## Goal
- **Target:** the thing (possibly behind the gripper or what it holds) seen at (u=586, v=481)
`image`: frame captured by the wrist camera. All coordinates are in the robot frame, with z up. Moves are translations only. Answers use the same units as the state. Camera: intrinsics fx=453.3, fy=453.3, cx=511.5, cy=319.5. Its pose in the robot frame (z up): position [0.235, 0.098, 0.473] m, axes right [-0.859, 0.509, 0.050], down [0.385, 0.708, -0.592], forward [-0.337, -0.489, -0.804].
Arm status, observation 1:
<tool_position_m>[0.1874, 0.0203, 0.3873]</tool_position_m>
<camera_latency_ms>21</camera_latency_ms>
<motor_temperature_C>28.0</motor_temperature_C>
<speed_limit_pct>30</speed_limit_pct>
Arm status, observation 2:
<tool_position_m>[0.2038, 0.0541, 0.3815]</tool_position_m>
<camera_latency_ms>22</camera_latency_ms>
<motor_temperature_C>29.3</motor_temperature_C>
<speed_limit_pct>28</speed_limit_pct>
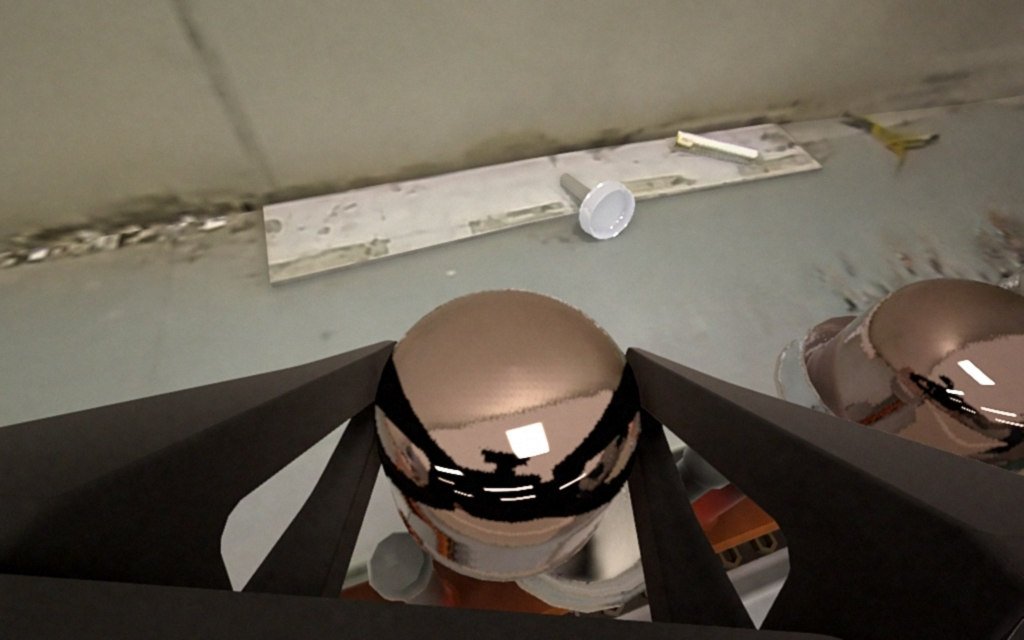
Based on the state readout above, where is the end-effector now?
[0.2038, 0.0541, 0.3815]
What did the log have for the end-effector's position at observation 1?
[0.1874, 0.0203, 0.3873]
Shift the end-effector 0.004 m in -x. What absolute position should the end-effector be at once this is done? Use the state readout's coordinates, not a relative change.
[0.1998, 0.0541, 0.3815]
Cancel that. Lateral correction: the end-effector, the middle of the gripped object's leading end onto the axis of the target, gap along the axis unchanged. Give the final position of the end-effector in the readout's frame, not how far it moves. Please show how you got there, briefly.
Now at [0.2038, 0.0541, 0.3815]
Move by [-0.0161, 0.0151, 0.0000]
x: 0.2038 - 0.0161 = 0.1877
y: 0.0541 + 0.0151 = 0.0692
z: 0.3815 + 0.0000 = 0.3815
Answer: [0.1877, 0.0692, 0.3815]
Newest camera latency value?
22 ms
